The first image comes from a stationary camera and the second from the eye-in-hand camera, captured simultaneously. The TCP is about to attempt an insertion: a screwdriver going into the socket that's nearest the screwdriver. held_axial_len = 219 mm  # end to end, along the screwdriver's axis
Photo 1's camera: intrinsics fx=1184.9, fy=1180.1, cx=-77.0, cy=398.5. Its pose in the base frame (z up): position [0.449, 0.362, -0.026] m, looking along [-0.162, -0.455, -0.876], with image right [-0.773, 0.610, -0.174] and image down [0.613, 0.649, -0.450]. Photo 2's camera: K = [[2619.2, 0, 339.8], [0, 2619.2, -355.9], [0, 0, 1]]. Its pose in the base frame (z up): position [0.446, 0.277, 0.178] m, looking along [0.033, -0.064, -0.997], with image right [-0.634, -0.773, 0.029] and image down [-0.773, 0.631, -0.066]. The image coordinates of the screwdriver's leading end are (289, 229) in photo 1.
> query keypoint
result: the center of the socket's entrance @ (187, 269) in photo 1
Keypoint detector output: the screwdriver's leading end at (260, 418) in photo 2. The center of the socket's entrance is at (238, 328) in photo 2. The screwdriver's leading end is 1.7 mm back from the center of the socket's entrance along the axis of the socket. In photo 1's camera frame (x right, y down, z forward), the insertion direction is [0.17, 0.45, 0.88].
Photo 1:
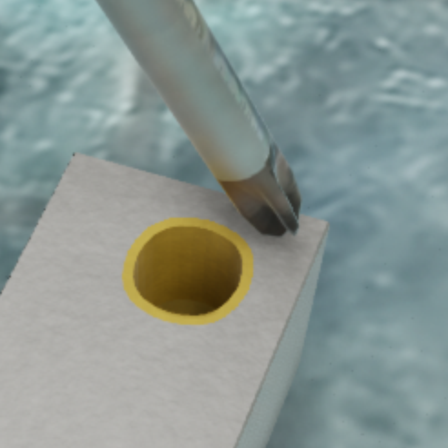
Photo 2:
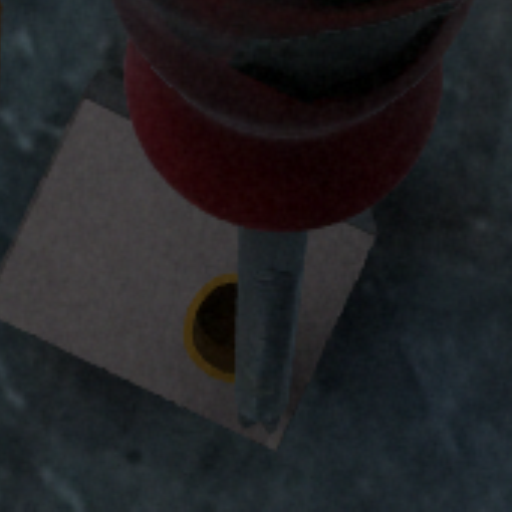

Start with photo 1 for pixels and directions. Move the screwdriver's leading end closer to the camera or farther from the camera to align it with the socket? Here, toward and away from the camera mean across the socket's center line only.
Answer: Closer

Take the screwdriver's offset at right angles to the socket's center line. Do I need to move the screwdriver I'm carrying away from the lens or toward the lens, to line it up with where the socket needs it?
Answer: I need to move it toward the lens.

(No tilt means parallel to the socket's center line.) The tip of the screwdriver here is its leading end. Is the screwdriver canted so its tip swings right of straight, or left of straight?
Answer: Right

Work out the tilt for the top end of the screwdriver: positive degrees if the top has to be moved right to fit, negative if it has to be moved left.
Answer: +23°
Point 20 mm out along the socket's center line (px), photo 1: (192, 137)
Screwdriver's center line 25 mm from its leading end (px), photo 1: (190, 71)
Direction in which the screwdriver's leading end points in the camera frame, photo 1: [0.54, 0.40, 0.74]
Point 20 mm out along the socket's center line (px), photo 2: (236, 365)
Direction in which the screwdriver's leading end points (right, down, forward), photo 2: [-0.04, 0.45, 0.89]
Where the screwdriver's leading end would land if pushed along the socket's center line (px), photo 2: (260, 414)
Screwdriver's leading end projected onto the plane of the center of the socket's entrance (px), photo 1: (287, 239)

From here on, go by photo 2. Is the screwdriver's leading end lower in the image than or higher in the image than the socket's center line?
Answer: Lower

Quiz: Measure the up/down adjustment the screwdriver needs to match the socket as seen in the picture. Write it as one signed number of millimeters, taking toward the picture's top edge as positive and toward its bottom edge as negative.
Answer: +9.7 mm

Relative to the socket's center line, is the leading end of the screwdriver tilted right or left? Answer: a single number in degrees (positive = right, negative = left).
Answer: -1

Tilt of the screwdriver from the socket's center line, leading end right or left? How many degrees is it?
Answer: Left, 1°

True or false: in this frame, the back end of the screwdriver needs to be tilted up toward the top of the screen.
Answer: False

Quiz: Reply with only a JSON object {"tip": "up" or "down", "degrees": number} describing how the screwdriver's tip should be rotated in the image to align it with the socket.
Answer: {"tip": "up", "degrees": 23}
